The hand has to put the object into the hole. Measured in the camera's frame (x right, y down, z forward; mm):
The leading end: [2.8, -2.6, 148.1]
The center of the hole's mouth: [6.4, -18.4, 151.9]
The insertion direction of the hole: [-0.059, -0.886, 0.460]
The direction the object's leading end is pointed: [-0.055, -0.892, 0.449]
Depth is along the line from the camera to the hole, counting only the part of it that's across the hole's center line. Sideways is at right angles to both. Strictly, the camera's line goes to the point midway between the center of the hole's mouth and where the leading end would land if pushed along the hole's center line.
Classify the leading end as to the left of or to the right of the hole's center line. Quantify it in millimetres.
4.8 mm left
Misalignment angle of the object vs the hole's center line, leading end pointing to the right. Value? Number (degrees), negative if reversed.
0.3
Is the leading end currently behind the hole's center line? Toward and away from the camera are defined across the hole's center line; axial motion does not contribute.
yes
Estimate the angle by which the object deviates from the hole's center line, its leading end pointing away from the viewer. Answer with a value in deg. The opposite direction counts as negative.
-0.7
